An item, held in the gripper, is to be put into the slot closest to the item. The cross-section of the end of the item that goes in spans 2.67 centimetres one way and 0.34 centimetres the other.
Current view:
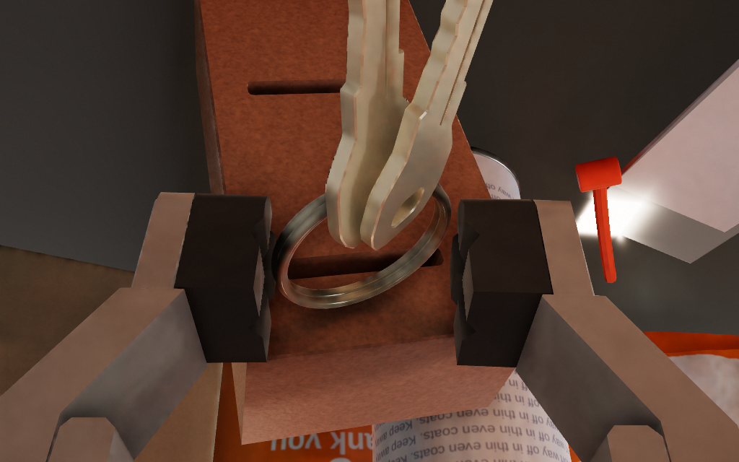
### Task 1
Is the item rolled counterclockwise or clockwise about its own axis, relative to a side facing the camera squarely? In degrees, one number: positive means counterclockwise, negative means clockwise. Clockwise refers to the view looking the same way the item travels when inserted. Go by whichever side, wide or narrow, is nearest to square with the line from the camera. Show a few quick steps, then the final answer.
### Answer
Across its leading end, its midline runs from (321, 307) to (393, 282)
Square to the camera, that would run from (319, 291) to (397, 298)
So it's rolled about 29° counterclockwise
=> 29
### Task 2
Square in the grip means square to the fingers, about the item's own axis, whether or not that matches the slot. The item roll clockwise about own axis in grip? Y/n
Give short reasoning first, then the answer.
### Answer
Across its leading end, its midline runs from (321, 307) to (393, 282)
Square in the fingers, that would run from (318, 293) to (397, 296)
So it's rolled about 25° counterclockwise
=> no
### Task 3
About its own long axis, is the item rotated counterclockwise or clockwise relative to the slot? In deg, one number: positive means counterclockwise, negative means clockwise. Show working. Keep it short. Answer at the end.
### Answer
Across its leading end, its midline runs from (321, 307) to (393, 282)
Matched to the slot, that would run from (319, 300) to (396, 288)
So it's rolled about 12° counterclockwise
=> 12
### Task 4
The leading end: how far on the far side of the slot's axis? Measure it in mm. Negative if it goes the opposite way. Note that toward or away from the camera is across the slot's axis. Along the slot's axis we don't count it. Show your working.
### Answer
Leading end at (358, 294), slot at (363, 262)
Gap along the axis ≈ 2.0 mm
Pushed straight in, it lands at (356, 301)
Its miss has a component of 39.7 px to the near side
Scale that way ≈ 5.13 px/mm
Offset = 39.7 / 5.13 = 7.7 mm
=> -7.7
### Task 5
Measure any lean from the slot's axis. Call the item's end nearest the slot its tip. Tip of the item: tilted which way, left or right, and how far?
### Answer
6° to the right
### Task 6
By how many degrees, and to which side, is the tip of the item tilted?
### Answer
6° to the right
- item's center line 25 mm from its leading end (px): (368, 186)
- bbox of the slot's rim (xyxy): [278, 245, 445, 280]
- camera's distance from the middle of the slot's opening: 11.7 cm
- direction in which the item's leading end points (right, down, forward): [-0.06, 0.62, 0.78]
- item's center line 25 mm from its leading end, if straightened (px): (388, 188)
